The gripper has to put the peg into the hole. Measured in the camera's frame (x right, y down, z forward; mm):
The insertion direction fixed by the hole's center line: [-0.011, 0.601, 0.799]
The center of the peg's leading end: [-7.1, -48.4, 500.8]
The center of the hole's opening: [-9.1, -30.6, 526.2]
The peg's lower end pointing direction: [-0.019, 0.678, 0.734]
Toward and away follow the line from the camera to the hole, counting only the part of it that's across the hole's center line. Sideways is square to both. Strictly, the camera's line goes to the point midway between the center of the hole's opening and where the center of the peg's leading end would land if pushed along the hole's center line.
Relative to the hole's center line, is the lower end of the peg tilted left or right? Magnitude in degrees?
0°
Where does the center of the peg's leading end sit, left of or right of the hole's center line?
Right
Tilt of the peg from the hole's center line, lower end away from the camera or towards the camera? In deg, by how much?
Towards, 6°
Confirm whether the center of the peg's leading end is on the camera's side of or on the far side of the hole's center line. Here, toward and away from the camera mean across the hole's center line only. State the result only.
Camera's side
